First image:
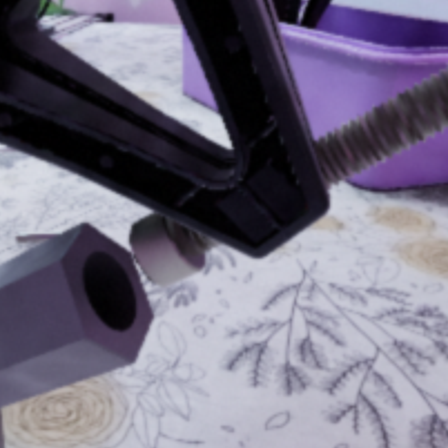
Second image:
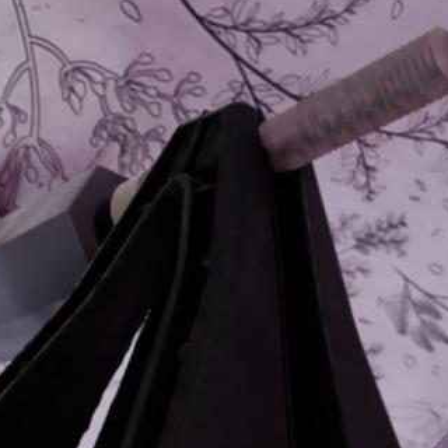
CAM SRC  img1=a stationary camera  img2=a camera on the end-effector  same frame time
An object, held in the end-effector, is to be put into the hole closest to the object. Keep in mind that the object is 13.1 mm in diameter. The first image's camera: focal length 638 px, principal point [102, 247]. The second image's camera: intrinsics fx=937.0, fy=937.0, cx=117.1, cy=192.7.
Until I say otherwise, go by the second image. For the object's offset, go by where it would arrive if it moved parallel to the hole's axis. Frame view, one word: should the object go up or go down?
down

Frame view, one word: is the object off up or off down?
up

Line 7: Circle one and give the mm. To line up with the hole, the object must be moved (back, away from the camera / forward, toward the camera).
Back, away from the camera, 4 mm

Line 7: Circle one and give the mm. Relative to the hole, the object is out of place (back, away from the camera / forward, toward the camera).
Forward, toward the camera, 4 mm

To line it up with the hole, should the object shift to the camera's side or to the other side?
the other side

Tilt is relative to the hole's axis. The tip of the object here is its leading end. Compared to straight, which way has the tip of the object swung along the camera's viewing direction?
Away from the camera

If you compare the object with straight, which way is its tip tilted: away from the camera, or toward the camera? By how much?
Away from the camera, 5 degrees

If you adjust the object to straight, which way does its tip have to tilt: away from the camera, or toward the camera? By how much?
Toward the camera, 5 degrees
